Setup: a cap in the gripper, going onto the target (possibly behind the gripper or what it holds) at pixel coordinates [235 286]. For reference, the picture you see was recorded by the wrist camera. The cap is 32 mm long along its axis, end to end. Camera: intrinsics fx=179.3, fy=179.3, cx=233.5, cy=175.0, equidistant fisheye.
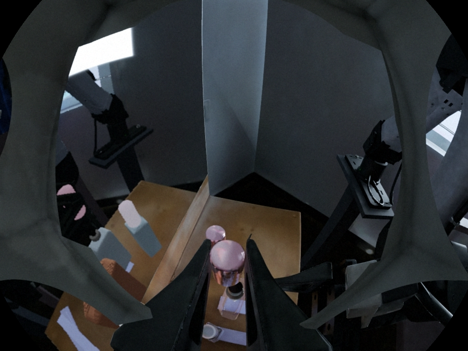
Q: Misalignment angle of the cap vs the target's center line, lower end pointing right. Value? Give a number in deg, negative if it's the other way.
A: 0.0
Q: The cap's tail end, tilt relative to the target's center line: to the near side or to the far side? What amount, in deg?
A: near side, 0.4°
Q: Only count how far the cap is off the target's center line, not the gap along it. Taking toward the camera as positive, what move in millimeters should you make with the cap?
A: 1.7 mm
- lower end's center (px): (227, 273)
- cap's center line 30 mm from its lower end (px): (227, 254)
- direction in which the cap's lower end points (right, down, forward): [-0.03, 0.77, 0.63]
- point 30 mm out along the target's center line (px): (237, 274)
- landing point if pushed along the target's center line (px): (227, 284)
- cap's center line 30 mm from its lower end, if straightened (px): (227, 254)
